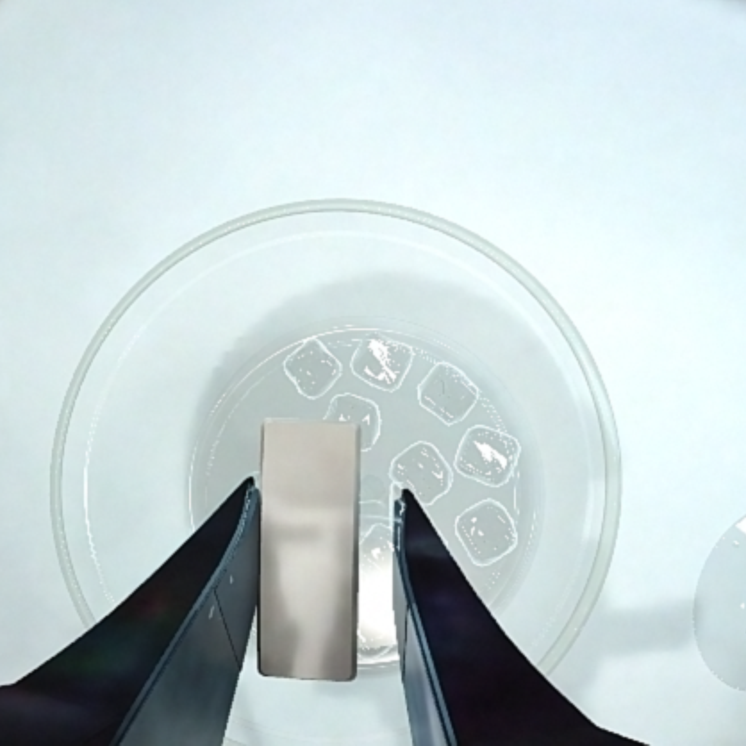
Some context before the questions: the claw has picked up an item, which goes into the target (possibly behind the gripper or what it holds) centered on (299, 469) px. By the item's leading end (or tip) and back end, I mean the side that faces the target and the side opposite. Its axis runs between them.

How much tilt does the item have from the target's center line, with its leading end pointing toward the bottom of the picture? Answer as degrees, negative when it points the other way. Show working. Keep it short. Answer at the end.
Leading end at [312, 547]
10 mm back along its center line: [306, 554]
If it were straight, that would be at [299, 548]
The difference has a component of 6.0 px toward the bottom of the picture
At about 5.26 px/mm, that's 6.0 / 5.26 = 1.1 mm
Its back end leans asin(1.1 / 10) = 6° that way, so its leading end points toward the top of the picture
Answer: -6
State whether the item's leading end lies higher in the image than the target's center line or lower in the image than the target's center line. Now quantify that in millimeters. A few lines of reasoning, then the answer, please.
Leading end at [312, 547], target at [299, 469]
Gap along the axis ≈ 16.6 mm
Pushed straight in, it lands at [329, 546]
Its miss has a component of 76.0 px toward the bottom of the picture
Scale that way ≈ 4.19 px/mm
Offset = 76.0 / 4.19 = 18.1 mm
Answer: 18.1 mm lower
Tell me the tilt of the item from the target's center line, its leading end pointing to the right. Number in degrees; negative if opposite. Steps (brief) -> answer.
Leading end at [312, 547]
10 mm back along its center line: [306, 554]
If it were straight, that would be at [299, 548]
The difference has a component of 7.5 px to the right
At about 5.22 px/mm, that's 7.5 / 5.22 = 1.4 mm
Its back end leans asin(1.4 / 10) = 8° that way, so its leading end points to the left
Answer: -8
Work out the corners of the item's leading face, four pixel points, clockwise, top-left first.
[269, 421], [361, 424], [357, 666], [265, 661]
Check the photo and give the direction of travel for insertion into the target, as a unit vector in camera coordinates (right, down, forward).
[0.12, 0.38, 0.92]
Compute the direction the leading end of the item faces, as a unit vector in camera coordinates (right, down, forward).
[-0.02, 0.27, 0.96]
